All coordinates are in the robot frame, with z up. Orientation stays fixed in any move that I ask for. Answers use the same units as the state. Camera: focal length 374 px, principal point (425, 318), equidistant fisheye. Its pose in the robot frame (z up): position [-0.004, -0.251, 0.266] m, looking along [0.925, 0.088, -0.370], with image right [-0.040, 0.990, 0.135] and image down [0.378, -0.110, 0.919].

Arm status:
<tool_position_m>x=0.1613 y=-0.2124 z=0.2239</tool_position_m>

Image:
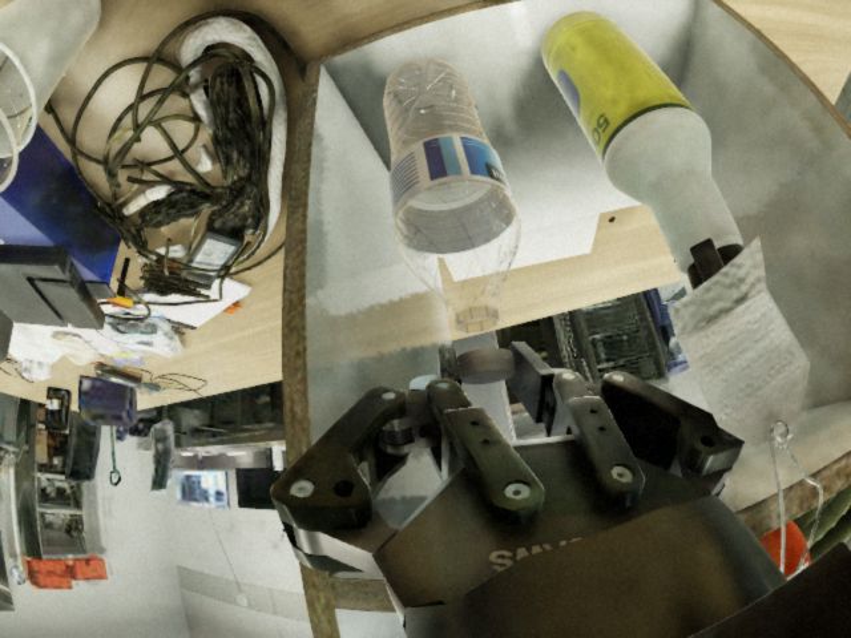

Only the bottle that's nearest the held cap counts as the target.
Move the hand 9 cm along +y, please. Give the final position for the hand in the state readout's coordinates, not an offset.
x=0.1613 y=-0.1224 z=0.2239
